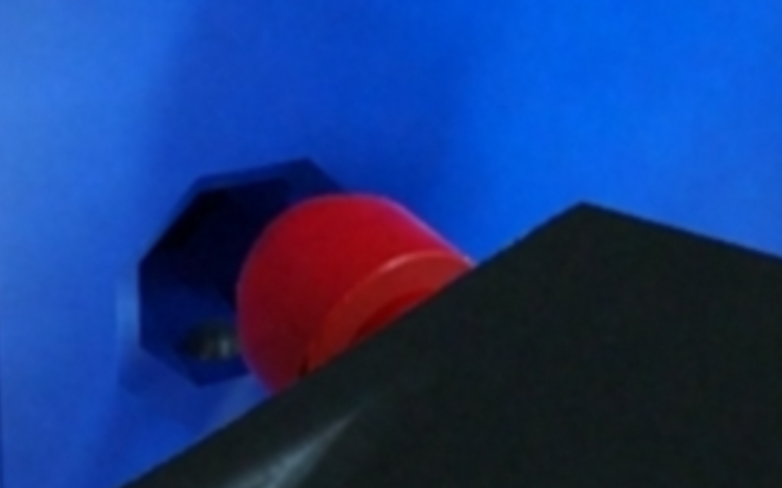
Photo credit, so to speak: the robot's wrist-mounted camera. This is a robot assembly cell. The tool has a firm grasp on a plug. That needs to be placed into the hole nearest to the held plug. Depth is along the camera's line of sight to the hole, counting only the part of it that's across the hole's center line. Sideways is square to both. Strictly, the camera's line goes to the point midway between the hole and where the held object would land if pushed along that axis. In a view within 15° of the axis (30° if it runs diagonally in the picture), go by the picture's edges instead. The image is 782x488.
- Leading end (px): (307, 268)
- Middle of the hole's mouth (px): (252, 297)
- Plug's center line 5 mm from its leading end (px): (343, 304)
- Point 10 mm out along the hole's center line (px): (310, 365)
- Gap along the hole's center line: 4 mm
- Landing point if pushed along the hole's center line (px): (284, 245)
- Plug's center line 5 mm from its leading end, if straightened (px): (339, 300)
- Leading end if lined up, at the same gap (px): (274, 323)

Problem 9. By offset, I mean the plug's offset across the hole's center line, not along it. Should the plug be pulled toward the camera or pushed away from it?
pushed

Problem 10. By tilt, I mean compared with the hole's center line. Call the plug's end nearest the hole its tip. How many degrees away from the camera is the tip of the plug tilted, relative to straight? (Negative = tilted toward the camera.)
-6°

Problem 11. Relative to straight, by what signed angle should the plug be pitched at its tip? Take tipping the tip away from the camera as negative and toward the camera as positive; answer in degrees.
-6°

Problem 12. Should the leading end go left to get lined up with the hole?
Yes

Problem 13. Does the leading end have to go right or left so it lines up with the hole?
Left
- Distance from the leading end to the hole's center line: 5 mm
